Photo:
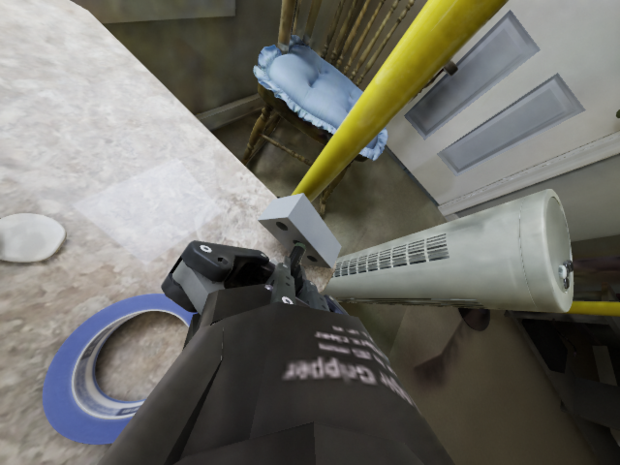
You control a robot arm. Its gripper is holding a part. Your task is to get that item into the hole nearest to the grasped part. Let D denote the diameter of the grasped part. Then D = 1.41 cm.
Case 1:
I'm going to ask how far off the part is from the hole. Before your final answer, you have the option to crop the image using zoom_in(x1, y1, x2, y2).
zoom_in(260, 210, 360, 310)
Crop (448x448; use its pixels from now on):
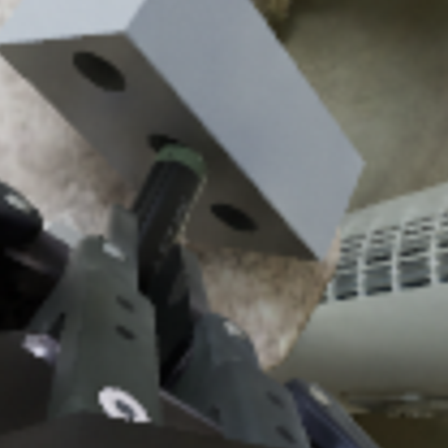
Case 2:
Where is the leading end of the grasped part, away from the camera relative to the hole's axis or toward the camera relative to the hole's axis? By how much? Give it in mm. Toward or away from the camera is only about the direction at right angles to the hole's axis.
Hard to tell from this view: somewhere between 12 mm toward and 0 mm. I'd look again from closer, or from another side.
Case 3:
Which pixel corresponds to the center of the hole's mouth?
(172, 151)
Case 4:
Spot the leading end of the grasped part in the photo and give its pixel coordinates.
(184, 160)
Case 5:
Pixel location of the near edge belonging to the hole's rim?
(177, 140)
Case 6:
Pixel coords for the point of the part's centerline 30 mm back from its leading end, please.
(140, 250)
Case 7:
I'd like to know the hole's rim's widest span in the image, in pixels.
56 px
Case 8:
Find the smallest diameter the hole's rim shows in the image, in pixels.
22 px
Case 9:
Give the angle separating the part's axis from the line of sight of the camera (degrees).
52 degrees
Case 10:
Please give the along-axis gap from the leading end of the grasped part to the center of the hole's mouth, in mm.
4 mm
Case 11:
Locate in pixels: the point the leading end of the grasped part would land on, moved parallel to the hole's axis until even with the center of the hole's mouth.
(190, 149)
